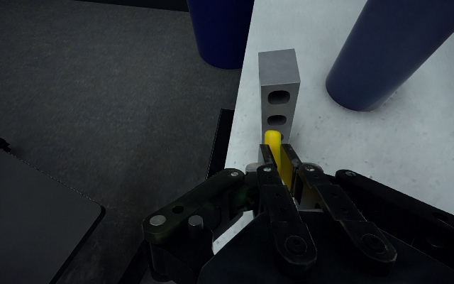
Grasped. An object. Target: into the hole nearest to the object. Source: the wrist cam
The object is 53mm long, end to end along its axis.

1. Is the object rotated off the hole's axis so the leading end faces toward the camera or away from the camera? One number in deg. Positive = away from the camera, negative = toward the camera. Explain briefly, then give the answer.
If it were straight, the object would be seen about 59° from end-on
It's seen about 71° from end-on
Its tail end leans 71 - 59 = 12° away from the camera, so its leading end points toward the camera
So: -12
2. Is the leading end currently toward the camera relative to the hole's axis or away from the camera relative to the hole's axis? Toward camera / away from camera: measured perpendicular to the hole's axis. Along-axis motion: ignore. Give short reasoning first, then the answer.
Leading end at (272, 131), hole at (276, 120)
Gap along the axis ≈ 6.0 mm
Pushed straight in, it lands at (272, 125)
Its miss has a component of 3.9 px away from the camera
Scale that way ≈ 0.69 px/mm
Offset = 3.9 / 0.69 = 5.7 mm
So: Away
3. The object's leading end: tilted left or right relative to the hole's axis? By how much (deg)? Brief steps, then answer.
Leading end at (272, 131)
10 mm back along its center line: (272, 143)
If it were straight, that would be at (273, 142)
The difference has a component of 1.3 px left
At about 1.33 px/mm, that's 1.3 / 1.33 = 1.0 mm
Its tail end leans asin(1.0 / 10) = 6° that way, so its leading end points right
So: 6° right
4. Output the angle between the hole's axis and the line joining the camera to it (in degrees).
57
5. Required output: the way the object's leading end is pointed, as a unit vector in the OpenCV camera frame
[0.06, -0.96, 0.27]
